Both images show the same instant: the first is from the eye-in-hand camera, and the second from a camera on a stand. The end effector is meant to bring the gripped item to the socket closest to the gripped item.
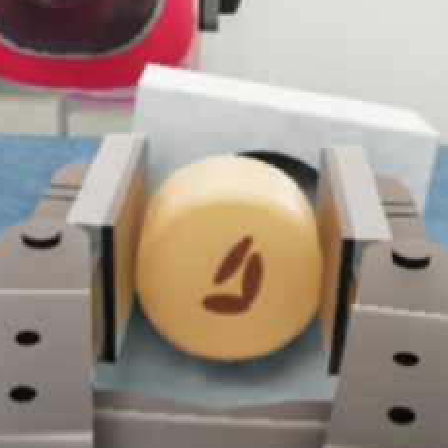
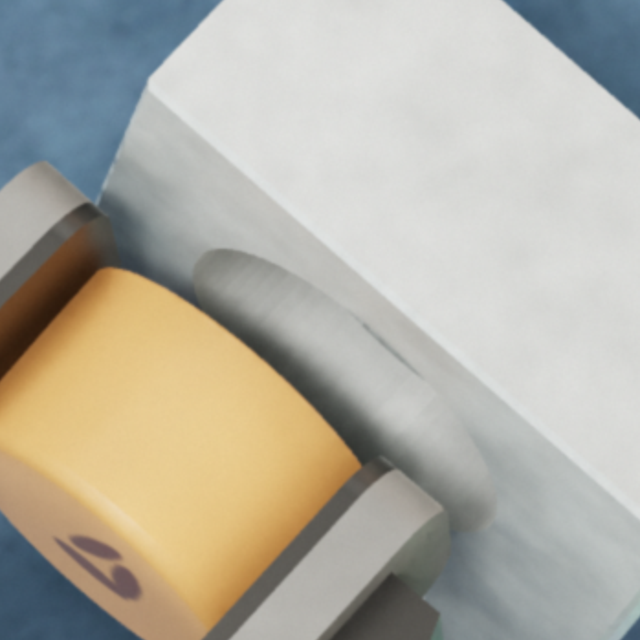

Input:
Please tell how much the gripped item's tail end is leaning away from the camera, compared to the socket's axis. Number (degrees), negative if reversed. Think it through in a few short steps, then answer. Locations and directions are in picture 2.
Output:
Leading end at x=239, y=396
10 mm back along its center line: x=157, y=487
If it were straight, that would be at x=157, y=483
The difference has a component of 3.3 px away from the camera
At about 3.71 px/mm, that's 3.3 / 3.71 = 0.9 mm
Its tail end leans asin(0.9 / 10) = 5° that way, so its leading end points toward the camera
Answer: 5
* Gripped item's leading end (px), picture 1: x=228, y=237
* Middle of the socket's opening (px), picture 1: x=259, y=236
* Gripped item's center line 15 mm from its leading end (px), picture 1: x=230, y=274
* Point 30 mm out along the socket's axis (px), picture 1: x=268, y=297
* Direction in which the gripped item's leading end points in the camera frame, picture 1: [-0.02, -0.26, 0.97]
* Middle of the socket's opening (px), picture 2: x=343, y=391
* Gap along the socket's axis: 6.4 mm
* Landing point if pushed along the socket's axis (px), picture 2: x=291, y=340
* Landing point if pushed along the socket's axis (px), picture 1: x=228, y=226

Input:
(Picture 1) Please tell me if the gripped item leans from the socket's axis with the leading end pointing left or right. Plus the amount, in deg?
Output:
Right, 1°
